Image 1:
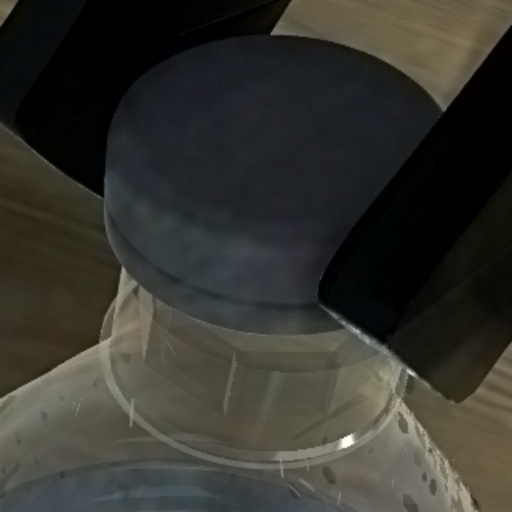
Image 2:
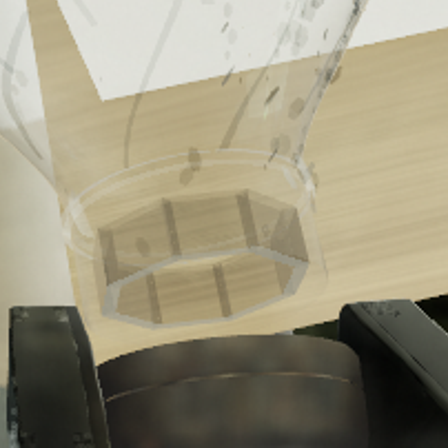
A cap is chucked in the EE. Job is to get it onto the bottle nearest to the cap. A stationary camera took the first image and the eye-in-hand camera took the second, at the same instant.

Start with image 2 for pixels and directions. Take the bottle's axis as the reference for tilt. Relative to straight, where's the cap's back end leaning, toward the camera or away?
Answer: It's leaning away from the camera.
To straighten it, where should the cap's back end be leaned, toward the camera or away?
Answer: It should be leaned toward the camera.
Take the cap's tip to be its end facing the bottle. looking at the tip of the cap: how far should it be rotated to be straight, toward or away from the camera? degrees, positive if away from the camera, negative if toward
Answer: +5°
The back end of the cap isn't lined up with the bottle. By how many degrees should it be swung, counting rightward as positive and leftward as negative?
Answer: +4°
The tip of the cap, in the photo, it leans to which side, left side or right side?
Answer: right
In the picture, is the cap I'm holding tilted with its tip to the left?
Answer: No
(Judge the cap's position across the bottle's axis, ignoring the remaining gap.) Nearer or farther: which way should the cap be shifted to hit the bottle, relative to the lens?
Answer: Nearer
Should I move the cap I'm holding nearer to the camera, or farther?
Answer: I should move it nearer.
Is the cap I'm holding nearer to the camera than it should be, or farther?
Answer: It's farther than it should be.
